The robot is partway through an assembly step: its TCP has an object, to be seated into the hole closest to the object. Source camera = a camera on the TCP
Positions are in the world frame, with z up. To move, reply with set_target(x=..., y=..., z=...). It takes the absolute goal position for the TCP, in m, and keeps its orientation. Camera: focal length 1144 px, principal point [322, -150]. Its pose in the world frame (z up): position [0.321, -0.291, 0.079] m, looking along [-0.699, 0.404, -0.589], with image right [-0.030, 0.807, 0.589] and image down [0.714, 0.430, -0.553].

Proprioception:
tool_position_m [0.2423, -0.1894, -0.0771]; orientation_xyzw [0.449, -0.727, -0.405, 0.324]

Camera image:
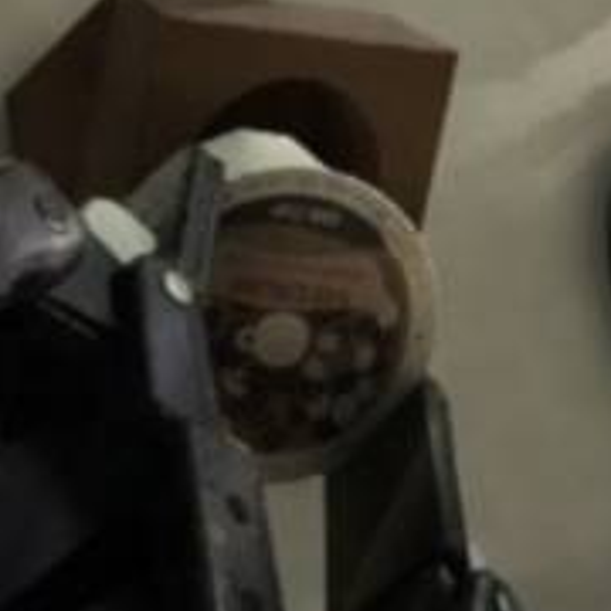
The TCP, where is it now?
[0.2423, -0.1894, -0.0771]
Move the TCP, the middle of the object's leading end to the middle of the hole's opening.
set_target(x=0.2330, y=-0.1827, z=-0.0744)
